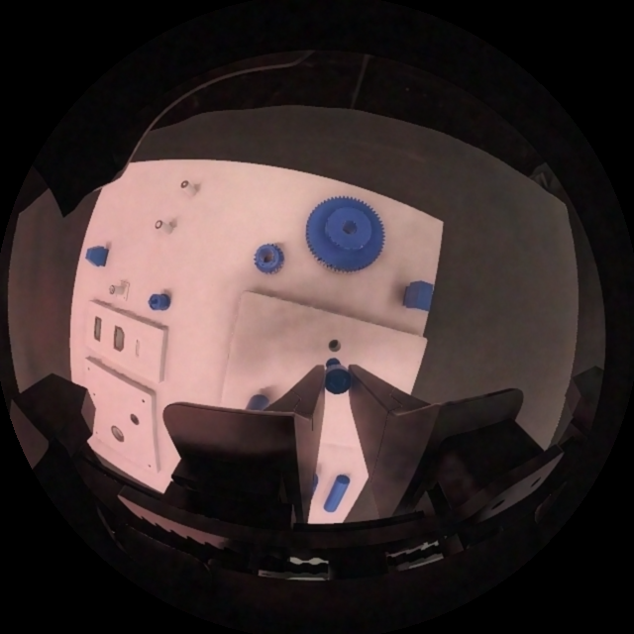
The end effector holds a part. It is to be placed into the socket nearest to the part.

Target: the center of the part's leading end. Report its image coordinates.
(333, 364)
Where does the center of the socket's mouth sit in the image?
(334, 345)
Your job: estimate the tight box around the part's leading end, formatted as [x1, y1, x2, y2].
[325, 357, 340, 371]
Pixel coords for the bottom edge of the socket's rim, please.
(334, 351)
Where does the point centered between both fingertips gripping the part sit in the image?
(333, 374)
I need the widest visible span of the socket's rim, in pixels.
12 px
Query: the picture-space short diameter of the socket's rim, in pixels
12 px
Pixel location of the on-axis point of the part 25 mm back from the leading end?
(337, 379)
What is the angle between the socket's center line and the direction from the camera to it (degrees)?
14°
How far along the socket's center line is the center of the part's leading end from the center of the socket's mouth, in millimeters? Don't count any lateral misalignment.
Hard to tell when looking along the axis: roughly 25 to 42 mm. A look from the side would settle it.
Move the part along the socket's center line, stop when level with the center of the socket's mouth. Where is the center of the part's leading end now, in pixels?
(326, 351)
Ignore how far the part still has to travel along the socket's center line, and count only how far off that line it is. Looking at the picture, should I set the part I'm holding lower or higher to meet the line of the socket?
higher
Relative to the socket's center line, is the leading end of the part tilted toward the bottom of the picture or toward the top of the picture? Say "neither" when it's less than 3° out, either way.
neither
